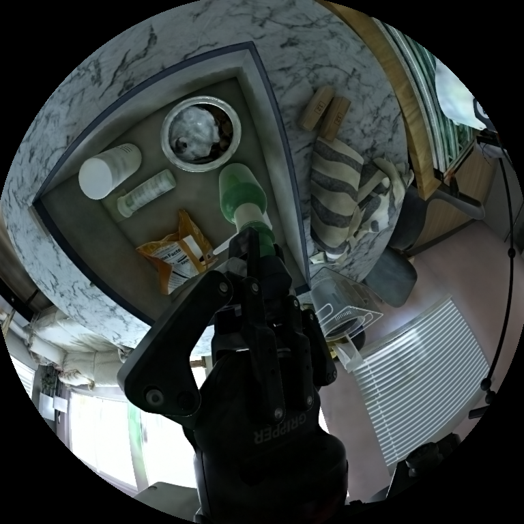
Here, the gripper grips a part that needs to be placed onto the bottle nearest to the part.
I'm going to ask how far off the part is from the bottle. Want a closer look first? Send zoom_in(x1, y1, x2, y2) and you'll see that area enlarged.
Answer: zoom_in(200, 220, 300, 320)
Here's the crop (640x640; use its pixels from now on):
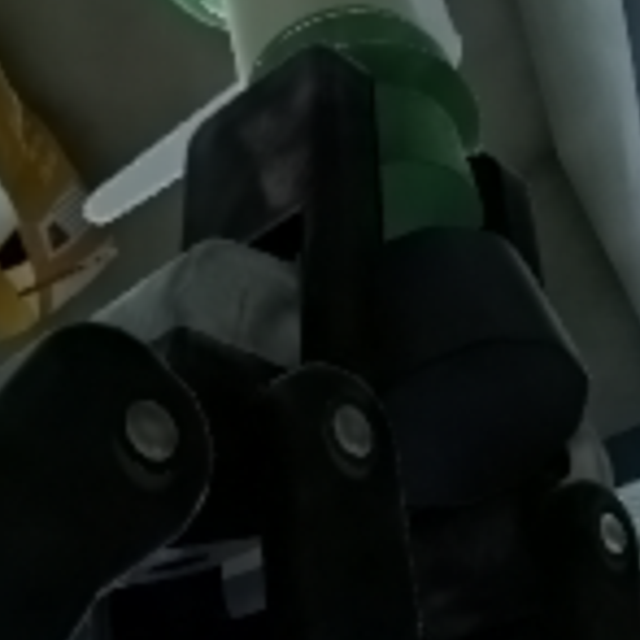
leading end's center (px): [420, 315]
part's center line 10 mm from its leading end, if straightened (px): [446, 393]
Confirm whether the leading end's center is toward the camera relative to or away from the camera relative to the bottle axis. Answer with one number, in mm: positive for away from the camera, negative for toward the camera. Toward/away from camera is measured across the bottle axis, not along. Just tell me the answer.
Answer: -2.3
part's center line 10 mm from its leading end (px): [453, 391]
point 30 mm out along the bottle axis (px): [466, 459]
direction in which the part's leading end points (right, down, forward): [-0.28, -0.65, 0.71]
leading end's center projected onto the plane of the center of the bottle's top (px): [389, 220]
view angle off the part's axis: 47 deg
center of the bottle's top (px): [392, 236]
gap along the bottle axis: 14.1 mm
